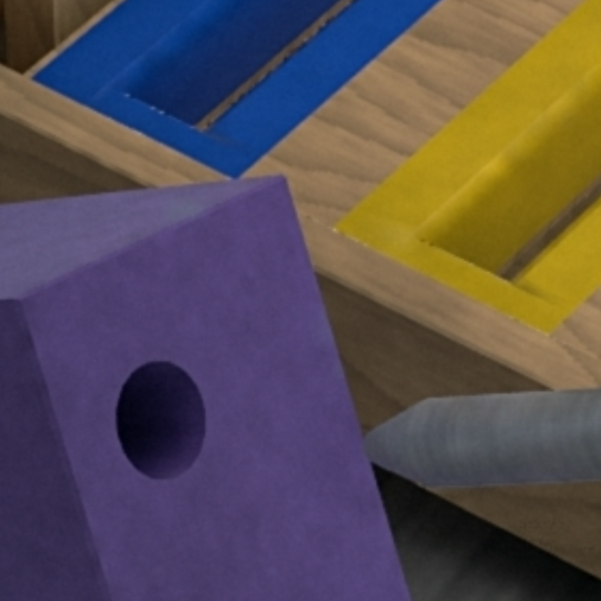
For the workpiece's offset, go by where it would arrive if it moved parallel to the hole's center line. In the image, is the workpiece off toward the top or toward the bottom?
Bottom

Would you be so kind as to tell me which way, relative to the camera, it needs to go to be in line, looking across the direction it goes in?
Toward the camera

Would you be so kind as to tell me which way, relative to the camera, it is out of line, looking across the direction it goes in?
Away from the camera

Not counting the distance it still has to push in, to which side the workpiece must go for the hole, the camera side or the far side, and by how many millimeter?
To the camera side, 2.0 mm.
